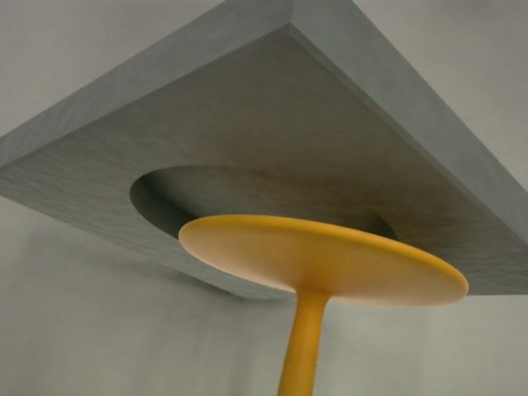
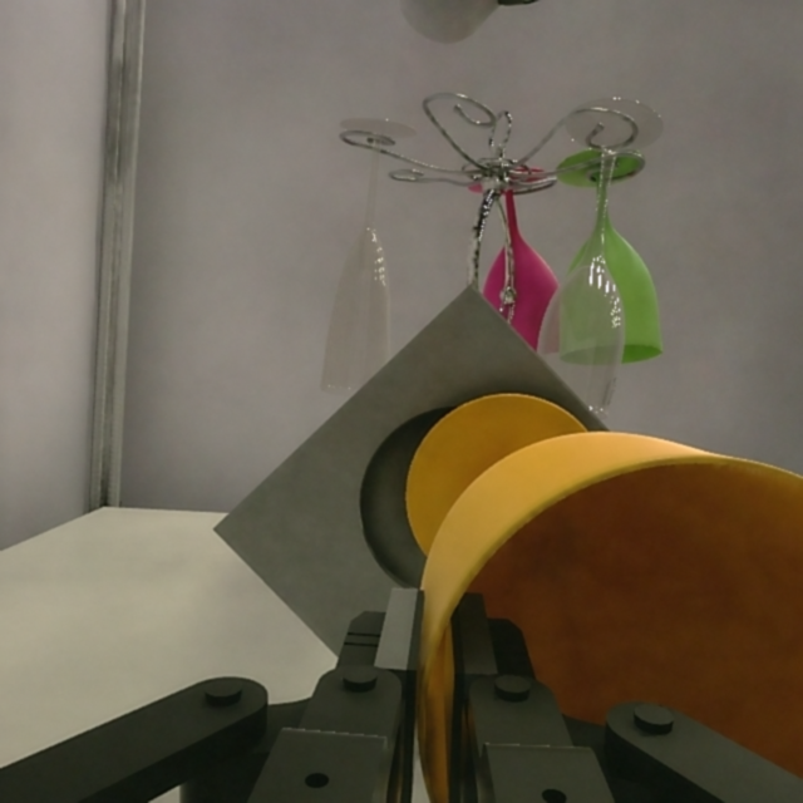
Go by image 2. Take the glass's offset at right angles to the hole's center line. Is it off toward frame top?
Yes
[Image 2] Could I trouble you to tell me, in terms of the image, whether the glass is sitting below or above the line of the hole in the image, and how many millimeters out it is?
Above, 5 mm
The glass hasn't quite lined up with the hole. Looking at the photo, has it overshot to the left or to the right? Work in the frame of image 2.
It has overshot to the right.
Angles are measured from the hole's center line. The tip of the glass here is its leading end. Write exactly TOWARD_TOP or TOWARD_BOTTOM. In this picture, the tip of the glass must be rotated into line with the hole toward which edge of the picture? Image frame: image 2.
TOWARD_BOTTOM
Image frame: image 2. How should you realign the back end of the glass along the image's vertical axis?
Tilt it up
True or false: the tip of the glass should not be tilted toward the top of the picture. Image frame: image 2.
True
